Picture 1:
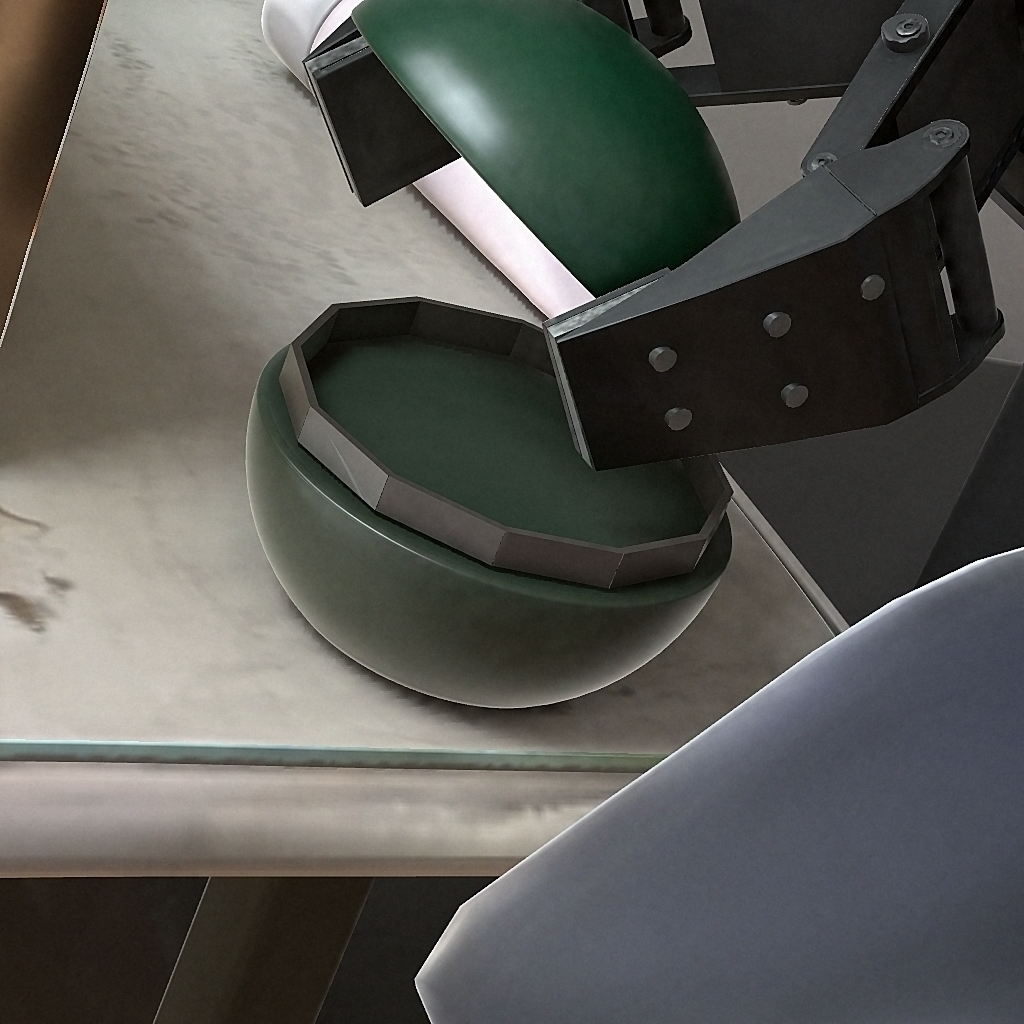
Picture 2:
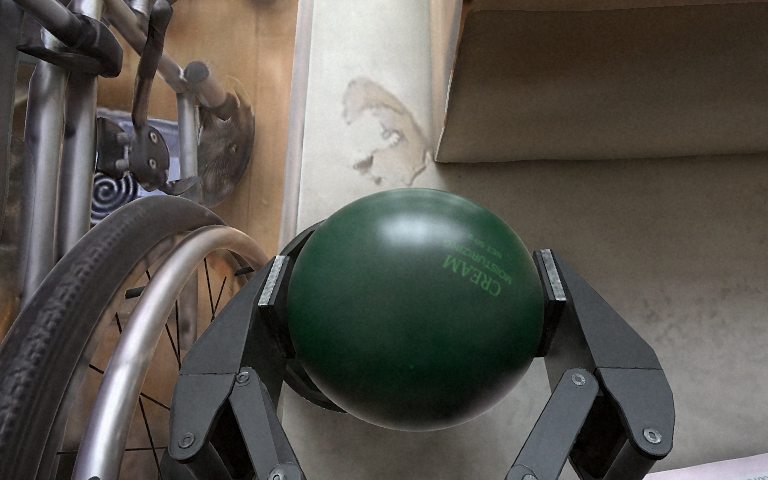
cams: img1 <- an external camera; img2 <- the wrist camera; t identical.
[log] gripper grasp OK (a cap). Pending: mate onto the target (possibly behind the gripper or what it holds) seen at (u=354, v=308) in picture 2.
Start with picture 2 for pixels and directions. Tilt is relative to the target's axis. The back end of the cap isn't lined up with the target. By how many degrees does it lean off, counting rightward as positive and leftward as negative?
-2°

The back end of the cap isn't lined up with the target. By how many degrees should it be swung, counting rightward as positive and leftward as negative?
+2°

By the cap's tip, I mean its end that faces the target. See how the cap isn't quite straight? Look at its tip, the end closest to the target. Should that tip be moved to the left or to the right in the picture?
Left

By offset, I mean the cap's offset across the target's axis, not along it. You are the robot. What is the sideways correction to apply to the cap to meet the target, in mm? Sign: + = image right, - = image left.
-21 mm

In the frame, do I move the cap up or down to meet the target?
up

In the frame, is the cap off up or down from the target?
down

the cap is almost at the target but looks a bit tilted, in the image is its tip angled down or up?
its tip is angled up.

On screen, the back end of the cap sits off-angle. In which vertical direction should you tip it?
Up

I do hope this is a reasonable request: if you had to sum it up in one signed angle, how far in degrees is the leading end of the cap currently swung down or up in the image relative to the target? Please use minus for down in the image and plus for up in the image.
+31°
